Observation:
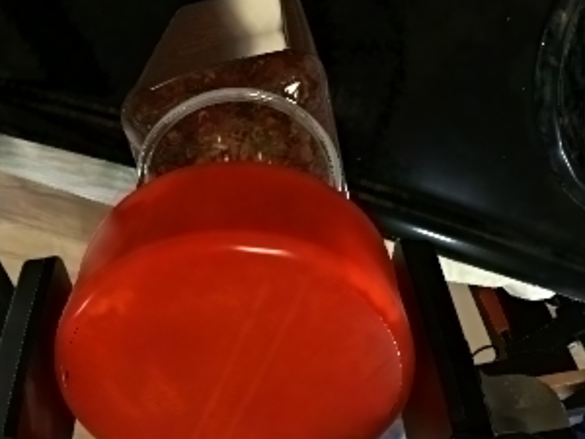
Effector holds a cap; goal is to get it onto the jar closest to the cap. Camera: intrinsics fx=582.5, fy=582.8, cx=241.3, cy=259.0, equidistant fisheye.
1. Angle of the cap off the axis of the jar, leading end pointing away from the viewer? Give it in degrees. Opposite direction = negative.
2
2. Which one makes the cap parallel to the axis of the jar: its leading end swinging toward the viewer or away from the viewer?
toward
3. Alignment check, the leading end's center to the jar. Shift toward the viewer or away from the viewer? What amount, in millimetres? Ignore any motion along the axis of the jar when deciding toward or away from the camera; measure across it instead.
away, 8 mm
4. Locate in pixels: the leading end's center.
(235, 303)
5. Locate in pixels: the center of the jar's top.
(235, 231)
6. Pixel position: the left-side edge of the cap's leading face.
(80, 294)
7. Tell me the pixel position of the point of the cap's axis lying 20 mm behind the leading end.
(231, 386)
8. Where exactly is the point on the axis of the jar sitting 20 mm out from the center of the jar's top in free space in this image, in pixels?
(231, 286)
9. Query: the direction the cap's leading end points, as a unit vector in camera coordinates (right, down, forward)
[0.02, -0.57, 0.82]
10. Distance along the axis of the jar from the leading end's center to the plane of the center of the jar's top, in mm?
35 mm
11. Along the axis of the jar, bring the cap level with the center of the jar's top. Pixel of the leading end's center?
(241, 201)
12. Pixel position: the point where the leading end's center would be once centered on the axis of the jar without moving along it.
(228, 336)
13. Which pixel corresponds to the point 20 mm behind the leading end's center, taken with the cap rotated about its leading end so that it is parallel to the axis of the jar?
(231, 390)
